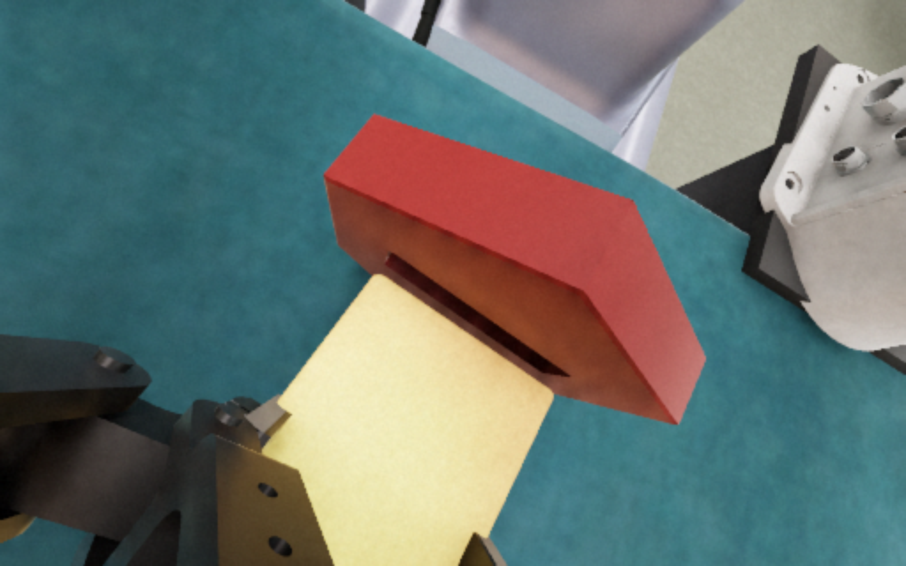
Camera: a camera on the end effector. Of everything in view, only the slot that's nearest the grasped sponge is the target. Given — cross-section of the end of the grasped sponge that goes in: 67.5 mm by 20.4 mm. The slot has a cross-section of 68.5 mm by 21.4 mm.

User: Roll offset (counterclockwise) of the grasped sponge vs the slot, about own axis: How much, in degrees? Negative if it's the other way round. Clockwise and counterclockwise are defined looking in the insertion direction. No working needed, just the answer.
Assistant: 0
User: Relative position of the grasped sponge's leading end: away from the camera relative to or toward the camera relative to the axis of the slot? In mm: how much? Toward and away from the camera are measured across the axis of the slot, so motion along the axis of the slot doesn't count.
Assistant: Hard to tell from this view: somewhere between 5.0 mm toward and 7.0 mm away. I'd look again from closer, or from another side.
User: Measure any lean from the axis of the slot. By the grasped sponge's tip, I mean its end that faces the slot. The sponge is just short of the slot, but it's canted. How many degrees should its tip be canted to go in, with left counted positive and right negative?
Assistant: -2°
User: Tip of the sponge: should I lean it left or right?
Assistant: Right.
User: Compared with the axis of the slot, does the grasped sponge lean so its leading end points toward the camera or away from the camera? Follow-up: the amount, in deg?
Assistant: away, 7°
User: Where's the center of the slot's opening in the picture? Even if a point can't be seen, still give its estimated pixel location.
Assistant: [473, 318]
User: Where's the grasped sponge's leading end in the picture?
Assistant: [460, 336]
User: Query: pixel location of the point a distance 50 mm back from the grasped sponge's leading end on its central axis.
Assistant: [372, 487]
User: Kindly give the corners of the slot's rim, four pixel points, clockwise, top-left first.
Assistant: [388, 249], [573, 377], [541, 372], [384, 264]
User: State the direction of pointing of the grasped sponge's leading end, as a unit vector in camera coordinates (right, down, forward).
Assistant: [0.49, -0.78, 0.38]
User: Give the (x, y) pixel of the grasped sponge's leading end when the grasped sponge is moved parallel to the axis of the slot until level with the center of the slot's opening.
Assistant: [471, 318]
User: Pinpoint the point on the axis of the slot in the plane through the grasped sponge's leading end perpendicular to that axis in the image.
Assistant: [462, 337]
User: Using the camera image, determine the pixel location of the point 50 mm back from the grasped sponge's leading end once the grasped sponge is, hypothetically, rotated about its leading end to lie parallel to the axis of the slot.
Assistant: [370, 481]
